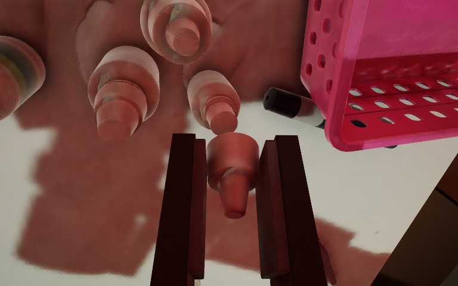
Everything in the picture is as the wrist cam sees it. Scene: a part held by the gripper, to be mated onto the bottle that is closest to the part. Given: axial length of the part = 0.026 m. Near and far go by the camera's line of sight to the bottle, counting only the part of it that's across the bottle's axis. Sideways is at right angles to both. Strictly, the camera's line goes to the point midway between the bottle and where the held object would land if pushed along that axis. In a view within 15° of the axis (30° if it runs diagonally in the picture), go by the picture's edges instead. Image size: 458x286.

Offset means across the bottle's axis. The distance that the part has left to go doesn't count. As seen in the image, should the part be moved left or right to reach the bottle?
Right
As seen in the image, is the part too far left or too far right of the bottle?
Too far left
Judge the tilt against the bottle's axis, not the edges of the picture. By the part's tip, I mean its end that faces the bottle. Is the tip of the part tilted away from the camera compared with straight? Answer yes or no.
no
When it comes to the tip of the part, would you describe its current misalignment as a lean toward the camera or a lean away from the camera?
Toward
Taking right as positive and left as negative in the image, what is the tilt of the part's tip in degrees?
17°
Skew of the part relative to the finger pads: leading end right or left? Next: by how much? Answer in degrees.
0°
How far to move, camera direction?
4.9 mm away from the camera.
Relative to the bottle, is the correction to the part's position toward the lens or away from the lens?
Away from the lens
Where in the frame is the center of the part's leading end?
[232, 149]
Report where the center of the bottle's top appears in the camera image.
[224, 124]
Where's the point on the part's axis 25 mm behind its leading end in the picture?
[234, 213]
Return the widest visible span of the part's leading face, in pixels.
53 px
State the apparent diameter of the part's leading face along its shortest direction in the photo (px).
33 px
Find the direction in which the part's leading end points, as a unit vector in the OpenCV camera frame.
[-0.02, -0.76, 0.65]
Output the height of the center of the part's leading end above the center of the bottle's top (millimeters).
28.5 mm
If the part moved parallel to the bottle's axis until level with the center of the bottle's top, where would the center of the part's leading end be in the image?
[217, 116]
